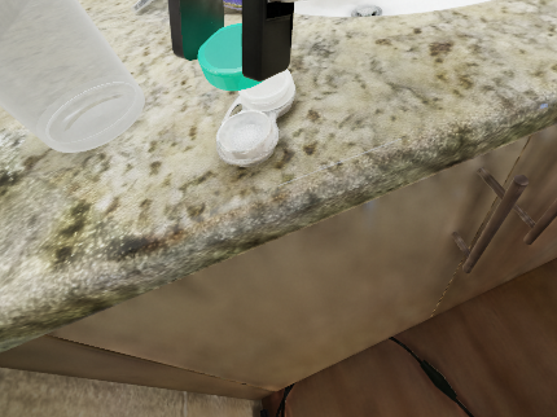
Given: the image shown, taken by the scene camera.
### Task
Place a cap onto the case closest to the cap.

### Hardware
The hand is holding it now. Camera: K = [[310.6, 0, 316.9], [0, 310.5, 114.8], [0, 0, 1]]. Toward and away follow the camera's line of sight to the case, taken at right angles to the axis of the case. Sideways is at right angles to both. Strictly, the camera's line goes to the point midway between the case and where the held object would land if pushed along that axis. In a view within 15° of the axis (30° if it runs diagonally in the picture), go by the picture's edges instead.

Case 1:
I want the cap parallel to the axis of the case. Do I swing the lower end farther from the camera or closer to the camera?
Closer
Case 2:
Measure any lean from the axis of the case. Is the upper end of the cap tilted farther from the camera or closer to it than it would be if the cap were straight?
closer
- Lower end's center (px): [241, 62]
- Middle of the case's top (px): [244, 129]
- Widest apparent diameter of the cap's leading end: 77 px
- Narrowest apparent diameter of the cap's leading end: 51 px
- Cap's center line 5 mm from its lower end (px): [238, 53]
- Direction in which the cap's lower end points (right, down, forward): [0.10, 0.58, 0.81]
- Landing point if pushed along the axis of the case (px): [265, 123]
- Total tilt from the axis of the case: 8°
